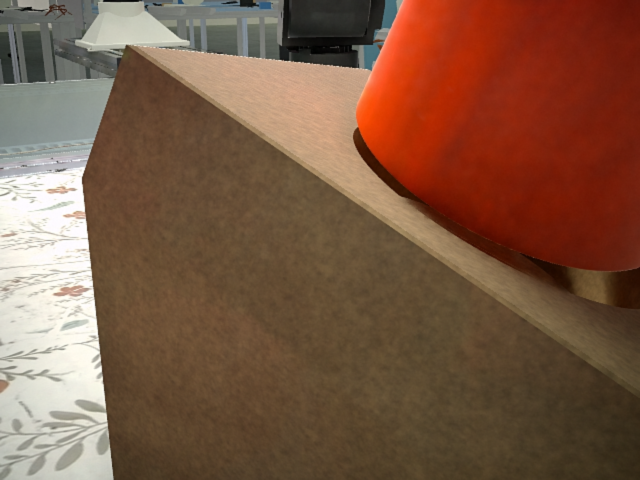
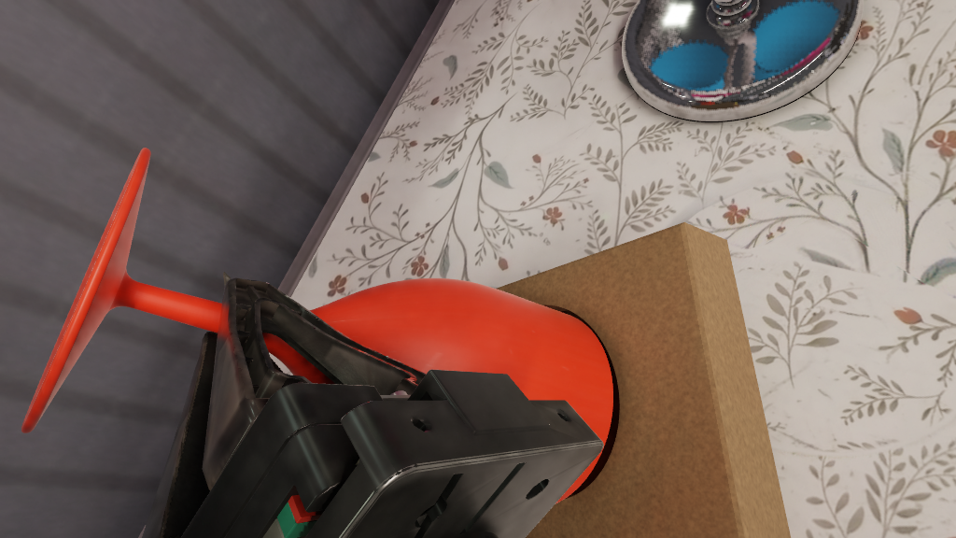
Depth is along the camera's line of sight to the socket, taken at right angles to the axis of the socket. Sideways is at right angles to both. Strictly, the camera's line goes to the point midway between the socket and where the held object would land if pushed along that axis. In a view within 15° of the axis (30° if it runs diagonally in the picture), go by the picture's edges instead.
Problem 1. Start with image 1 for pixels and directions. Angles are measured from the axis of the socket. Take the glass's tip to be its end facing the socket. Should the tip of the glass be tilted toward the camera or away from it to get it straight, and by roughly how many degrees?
Toward the camera, 11°

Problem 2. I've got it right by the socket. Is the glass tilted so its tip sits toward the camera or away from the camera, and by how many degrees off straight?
Tip away from the camera, 11°

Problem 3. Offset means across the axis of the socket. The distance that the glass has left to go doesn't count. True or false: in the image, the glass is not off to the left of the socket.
False

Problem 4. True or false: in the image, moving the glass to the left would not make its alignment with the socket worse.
False

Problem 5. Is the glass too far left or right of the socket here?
left

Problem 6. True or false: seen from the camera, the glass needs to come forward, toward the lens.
True

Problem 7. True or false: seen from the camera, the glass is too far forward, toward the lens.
False
